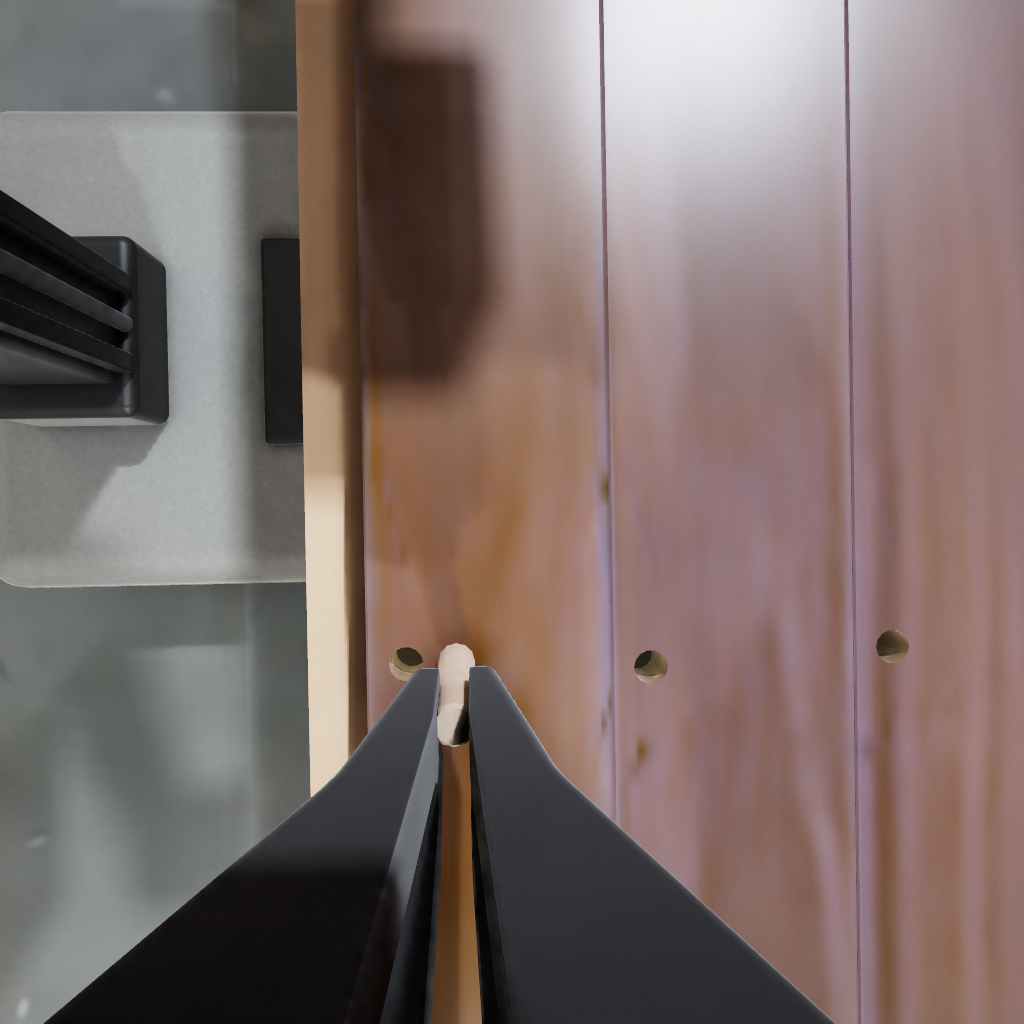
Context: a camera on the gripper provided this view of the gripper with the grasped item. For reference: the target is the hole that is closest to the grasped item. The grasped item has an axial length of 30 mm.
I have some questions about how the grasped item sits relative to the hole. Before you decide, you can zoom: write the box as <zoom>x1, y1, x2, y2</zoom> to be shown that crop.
<zoom>320, 570, 550, 800</zoom>
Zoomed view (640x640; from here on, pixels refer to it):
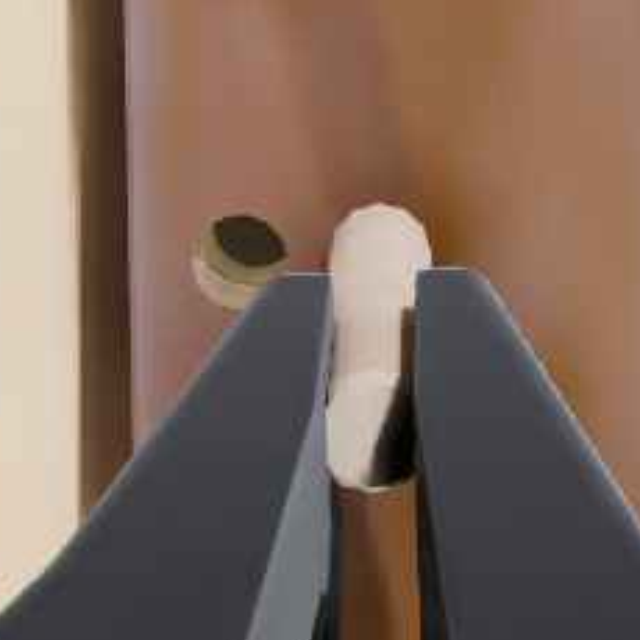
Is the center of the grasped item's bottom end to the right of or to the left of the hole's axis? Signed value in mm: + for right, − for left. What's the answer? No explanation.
8
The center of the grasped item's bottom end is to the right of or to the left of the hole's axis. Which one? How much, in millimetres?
right, 8 mm
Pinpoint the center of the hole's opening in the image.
[239, 262]
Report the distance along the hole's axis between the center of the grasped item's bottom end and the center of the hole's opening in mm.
Unclear from nearly end-on: about 0 to 10 mm. A look from the side would settle it.
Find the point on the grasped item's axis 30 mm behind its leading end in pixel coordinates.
[372, 435]
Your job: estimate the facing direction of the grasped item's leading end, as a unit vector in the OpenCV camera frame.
[-0.05, -0.10, 0.99]
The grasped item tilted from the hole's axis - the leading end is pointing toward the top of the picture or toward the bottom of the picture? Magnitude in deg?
up, 5 deg
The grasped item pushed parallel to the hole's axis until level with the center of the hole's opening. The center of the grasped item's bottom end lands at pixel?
[381, 240]
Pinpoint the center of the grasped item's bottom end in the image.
[380, 249]
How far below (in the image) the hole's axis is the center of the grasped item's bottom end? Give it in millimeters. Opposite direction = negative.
-1
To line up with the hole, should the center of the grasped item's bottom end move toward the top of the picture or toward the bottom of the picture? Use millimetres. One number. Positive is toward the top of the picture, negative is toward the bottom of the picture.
-1
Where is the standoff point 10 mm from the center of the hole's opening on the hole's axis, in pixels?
[224, 298]
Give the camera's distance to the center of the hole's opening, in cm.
13.7 cm
